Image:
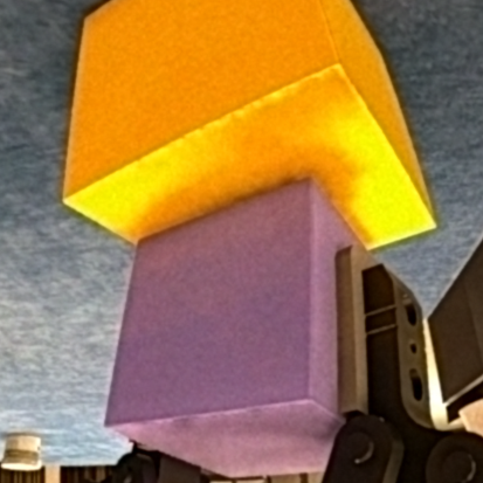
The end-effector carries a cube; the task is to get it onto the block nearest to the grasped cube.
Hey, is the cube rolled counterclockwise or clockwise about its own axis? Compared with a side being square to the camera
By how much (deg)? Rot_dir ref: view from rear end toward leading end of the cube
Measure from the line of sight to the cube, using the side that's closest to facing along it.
Counterclockwise, 32 deg
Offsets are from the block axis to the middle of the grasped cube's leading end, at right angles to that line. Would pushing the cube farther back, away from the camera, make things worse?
Yes
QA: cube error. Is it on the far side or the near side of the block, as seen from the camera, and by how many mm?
Far side, 14.7 mm
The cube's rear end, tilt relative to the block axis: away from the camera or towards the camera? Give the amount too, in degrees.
Towards, 6 deg
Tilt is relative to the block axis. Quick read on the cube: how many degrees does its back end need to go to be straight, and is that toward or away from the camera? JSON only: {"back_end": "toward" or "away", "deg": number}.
{"back_end": "away", "deg": 6}
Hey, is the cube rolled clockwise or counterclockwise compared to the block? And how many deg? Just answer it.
Counterclockwise, 2 deg
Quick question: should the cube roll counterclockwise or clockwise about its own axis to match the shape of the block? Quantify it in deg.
Clockwise, 2 deg
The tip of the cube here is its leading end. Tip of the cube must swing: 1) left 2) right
1
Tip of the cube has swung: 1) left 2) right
2
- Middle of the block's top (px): [267, 212]
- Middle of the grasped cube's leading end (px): [270, 261]
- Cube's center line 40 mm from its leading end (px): [262, 408]
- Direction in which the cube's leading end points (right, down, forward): [0.10, -0.87, 0.49]
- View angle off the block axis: 58 deg
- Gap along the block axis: 5.7 mm
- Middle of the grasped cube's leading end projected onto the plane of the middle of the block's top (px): [268, 242]
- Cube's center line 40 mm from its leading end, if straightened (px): [287, 412]
